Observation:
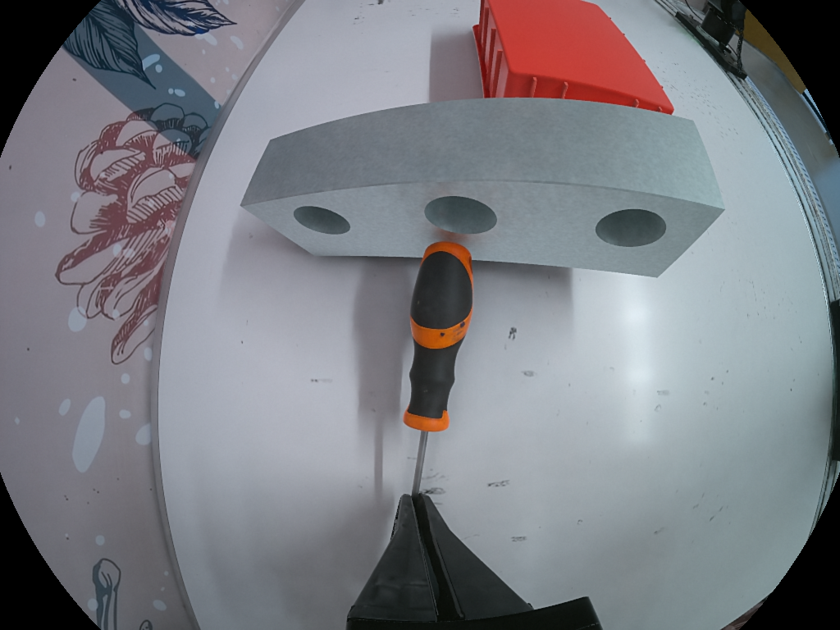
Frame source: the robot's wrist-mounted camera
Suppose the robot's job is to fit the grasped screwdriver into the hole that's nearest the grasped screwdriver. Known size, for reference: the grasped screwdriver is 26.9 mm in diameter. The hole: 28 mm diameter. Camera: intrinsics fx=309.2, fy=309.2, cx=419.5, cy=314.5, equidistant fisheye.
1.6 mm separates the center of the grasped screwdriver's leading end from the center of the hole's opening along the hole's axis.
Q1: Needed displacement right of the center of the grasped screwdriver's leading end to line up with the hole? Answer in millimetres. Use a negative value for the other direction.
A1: 2.8

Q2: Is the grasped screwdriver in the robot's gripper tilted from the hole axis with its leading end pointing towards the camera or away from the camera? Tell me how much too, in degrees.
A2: 7.8° towards

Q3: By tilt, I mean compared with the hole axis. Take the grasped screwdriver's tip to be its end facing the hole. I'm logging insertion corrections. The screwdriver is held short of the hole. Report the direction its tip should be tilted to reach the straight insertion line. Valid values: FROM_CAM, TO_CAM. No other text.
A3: FROM_CAM

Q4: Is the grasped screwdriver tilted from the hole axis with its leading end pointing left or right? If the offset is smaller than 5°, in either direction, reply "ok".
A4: ok

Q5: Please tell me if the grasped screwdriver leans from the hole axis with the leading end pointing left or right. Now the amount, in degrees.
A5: 1.4° left

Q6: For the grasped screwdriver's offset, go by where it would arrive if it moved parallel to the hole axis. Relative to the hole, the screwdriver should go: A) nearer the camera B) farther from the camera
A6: A
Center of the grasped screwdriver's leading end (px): (449, 243)
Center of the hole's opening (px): (460, 216)
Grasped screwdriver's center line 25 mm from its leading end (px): (442, 299)
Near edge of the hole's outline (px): (463, 196)
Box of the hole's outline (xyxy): [424, 196, 496, 234]
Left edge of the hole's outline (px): (423, 211)
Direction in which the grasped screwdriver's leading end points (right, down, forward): [0.14, -0.99, 0.05]
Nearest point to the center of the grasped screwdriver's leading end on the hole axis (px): (459, 220)
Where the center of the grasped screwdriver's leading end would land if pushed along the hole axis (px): (450, 240)
